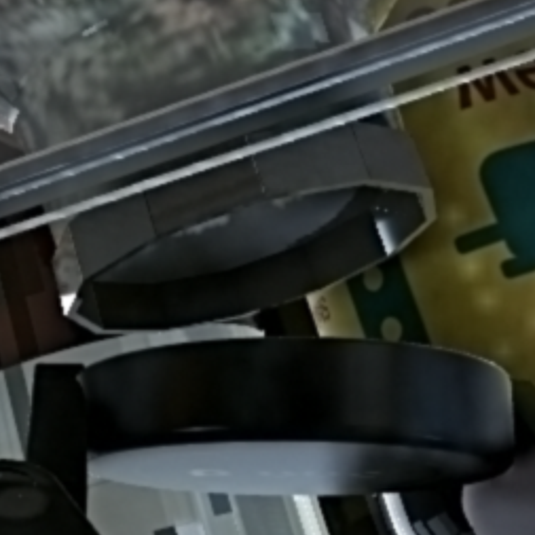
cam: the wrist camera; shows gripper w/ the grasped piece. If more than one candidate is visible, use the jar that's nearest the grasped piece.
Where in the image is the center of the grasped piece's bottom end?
(284, 385)

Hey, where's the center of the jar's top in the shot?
(251, 268)

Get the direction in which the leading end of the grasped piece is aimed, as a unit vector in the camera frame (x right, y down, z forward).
[0.03, -0.95, 0.32]

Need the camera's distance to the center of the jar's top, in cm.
16.1 cm

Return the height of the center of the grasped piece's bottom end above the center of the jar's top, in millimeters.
15.3

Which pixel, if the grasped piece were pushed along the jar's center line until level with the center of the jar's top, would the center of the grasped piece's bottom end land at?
(252, 283)

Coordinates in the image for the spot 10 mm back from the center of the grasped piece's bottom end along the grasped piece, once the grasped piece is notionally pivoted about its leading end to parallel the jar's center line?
(305, 456)

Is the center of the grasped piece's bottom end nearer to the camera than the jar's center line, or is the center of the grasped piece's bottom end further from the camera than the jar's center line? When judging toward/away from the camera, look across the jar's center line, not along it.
Further

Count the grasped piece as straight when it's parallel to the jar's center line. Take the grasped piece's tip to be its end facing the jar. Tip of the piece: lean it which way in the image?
Left

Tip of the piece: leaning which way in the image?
Right
